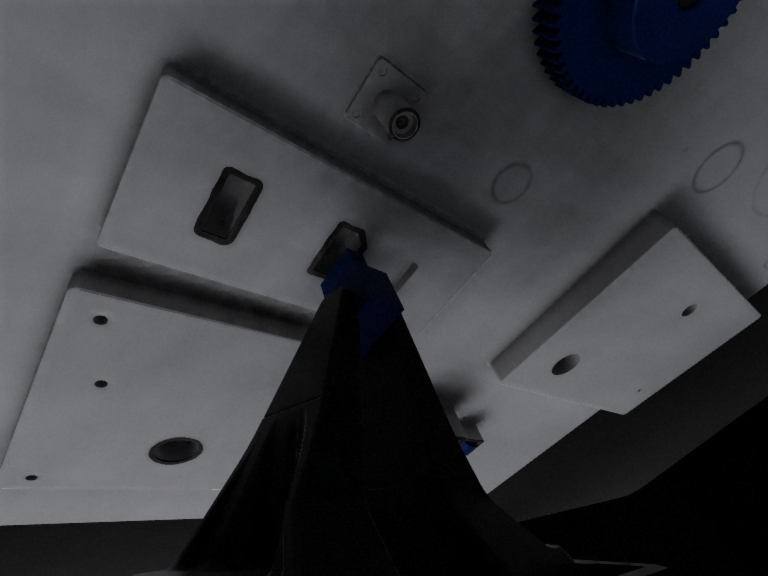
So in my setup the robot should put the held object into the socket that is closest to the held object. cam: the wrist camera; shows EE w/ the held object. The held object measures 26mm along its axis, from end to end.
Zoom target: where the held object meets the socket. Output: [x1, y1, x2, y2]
[250, 170, 430, 350]
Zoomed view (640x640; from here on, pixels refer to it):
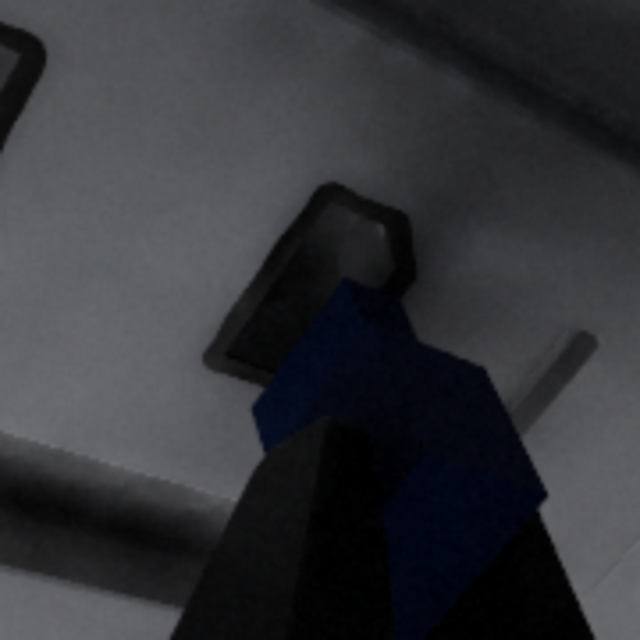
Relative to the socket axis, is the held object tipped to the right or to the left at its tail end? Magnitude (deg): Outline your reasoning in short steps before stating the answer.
Leading end at (333, 358)
20 mm back along its center line: (392, 509)
If it were straight, that would be at (388, 508)
The difference has a component of 3.0 px to the right
At about 12.24 px/mm, that's 3.0 / 12.24 = 0.2 mm
Its tail end leans asin(0.2 / 20) = 1° that way, so its leading end points to the left
So: 1 degree right
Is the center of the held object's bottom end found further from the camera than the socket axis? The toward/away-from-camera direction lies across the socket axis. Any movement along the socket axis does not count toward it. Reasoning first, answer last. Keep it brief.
Leading end at (333, 358), socket at (320, 299)
Gap along the axis ≈ 3.8 mm
Pushed straight in, it lands at (324, 333)
Its miss has a component of 32.7 px further from the camera
Scale that way ≈ 8.43 px/mm
Offset = 32.7 / 8.43 = 3.9 mm
So: yes
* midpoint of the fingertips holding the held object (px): (374, 462)
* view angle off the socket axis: 39 degrees
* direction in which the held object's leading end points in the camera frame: [-0.31, -0.65, 0.70]
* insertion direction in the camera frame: [-0.29, -0.65, 0.71]
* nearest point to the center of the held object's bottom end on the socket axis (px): (330, 324)
